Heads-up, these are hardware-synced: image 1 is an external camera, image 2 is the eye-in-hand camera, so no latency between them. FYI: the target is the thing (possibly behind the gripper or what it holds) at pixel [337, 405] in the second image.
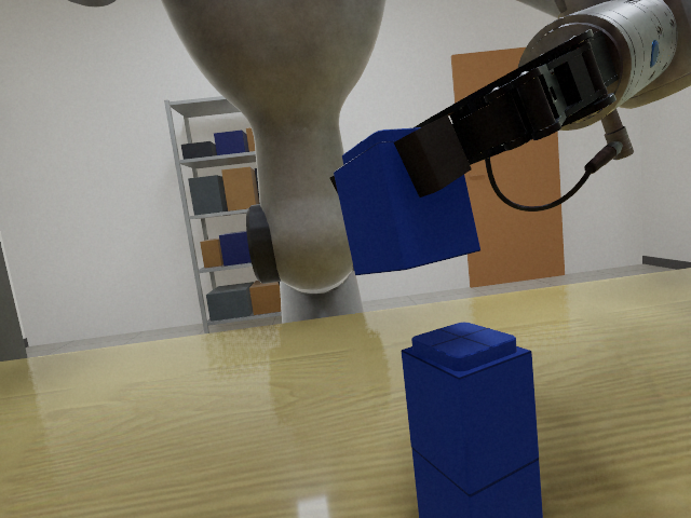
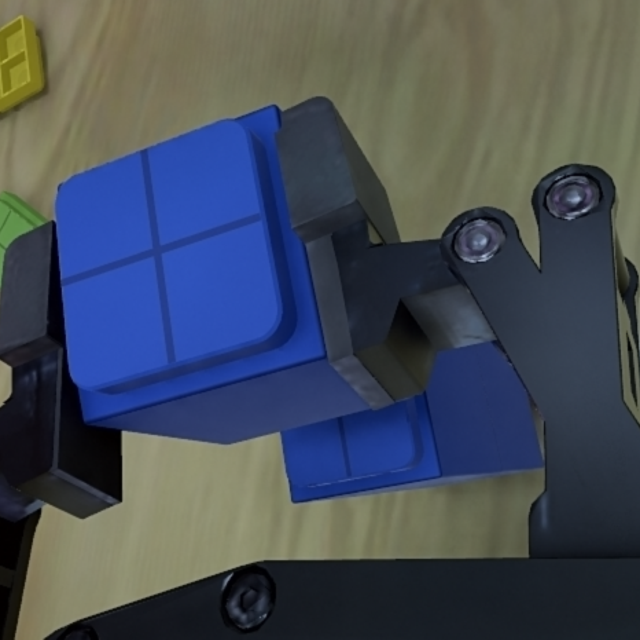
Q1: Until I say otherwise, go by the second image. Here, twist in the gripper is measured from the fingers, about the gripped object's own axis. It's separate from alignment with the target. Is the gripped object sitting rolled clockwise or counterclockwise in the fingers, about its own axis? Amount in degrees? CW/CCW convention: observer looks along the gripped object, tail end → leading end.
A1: 5.9° clockwise

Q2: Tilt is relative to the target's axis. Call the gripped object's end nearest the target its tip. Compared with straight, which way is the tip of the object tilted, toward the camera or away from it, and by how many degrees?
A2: Away from the camera, 7.3°

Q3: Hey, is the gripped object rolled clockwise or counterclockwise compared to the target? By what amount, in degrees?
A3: 2.8° counterclockwise

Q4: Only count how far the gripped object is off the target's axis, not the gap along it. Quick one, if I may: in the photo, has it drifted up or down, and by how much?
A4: Up, 12.6 mm

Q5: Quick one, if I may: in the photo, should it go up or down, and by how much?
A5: Down, 12.6 mm

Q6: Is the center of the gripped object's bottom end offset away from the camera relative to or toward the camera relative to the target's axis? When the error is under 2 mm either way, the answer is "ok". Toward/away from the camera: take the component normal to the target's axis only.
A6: Toward

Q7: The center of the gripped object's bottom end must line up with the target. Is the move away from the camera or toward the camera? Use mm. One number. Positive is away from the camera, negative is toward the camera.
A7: +4.3

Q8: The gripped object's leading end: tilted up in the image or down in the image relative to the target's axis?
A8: Down

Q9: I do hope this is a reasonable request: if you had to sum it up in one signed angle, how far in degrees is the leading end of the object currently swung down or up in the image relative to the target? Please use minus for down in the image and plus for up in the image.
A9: -4.7°

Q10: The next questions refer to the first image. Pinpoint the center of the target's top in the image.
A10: [461, 336]

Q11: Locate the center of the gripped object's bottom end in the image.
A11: [415, 263]

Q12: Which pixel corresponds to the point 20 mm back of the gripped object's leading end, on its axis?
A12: [403, 207]

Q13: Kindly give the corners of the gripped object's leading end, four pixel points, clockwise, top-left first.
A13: [354, 275], [422, 259], [482, 250], [405, 270]

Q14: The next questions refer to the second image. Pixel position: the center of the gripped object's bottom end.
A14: [297, 323]

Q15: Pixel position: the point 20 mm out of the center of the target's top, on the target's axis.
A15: [283, 400]

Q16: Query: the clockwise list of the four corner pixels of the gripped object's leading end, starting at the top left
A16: [195, 259], [369, 202], [415, 397], [223, 446]

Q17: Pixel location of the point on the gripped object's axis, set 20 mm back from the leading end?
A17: [244, 296]

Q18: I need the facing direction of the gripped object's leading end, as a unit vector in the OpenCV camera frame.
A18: [0.35, 0.27, 0.89]

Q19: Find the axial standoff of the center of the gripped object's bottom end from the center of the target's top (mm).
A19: 26.9

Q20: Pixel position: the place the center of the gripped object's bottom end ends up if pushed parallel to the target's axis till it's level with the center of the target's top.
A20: [368, 341]

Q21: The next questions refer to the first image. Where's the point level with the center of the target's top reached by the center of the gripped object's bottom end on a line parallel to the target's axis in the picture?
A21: [422, 338]

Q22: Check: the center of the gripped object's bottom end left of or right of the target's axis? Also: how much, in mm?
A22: 13.3 mm left

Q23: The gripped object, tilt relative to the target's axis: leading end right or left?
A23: Right

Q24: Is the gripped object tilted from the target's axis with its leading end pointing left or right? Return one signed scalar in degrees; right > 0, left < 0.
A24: +6.6
